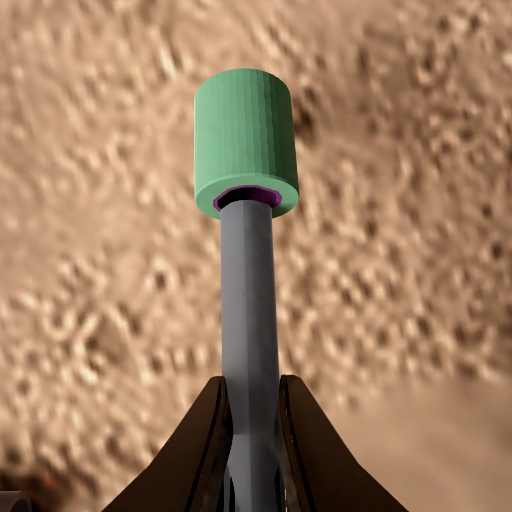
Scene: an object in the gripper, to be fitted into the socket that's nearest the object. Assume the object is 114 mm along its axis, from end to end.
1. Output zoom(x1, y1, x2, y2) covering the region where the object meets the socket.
zoom(130, 120, 420, 410)
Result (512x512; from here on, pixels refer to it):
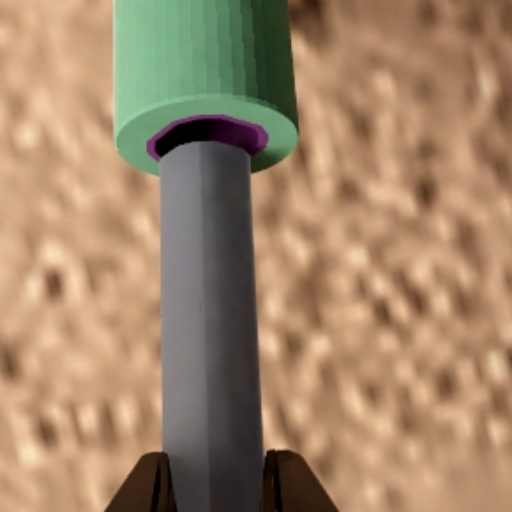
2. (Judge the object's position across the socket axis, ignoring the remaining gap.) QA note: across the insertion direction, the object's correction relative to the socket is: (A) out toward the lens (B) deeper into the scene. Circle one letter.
A
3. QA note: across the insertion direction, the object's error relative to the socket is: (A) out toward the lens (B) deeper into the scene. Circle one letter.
B
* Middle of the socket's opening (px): [207, 144]
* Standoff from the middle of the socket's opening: 0.5 mm
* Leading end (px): [204, 161]
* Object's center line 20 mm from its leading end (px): [208, 302]
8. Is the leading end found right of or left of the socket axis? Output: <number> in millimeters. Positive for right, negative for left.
-0.5
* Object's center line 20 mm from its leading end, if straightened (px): [210, 302]
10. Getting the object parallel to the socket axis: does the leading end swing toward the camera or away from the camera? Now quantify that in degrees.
Away, 0.7°
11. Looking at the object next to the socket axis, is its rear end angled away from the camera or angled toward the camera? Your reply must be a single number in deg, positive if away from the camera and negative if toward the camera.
0.7
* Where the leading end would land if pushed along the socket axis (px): [204, 157]
